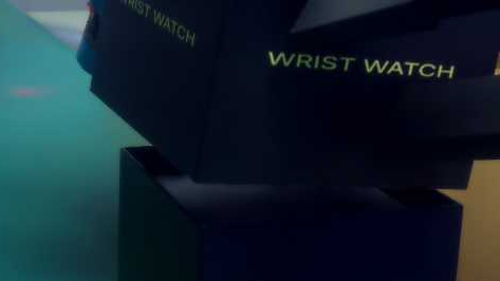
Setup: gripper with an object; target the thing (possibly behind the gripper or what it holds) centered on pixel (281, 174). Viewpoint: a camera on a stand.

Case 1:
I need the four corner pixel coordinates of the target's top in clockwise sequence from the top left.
(118, 146), (344, 132), (467, 205), (200, 228)
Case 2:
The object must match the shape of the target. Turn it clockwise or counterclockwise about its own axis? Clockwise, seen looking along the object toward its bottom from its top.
clockwise
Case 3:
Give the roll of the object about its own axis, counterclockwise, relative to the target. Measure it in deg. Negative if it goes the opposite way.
+4
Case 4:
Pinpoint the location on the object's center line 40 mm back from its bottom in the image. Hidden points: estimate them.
(292, 16)
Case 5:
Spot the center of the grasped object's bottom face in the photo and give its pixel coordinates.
(269, 138)
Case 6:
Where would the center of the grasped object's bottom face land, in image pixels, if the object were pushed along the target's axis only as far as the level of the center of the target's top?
(266, 183)
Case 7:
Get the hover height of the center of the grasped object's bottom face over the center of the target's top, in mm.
15.3 mm
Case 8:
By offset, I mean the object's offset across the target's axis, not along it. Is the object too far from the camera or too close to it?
Too close to the camera, by 11.8 mm.
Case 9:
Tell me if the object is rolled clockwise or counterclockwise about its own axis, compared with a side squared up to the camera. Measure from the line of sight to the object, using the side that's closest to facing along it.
counterclockwise
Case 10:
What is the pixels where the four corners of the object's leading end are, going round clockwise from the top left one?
(88, 91), (324, 104), (468, 190), (194, 184)
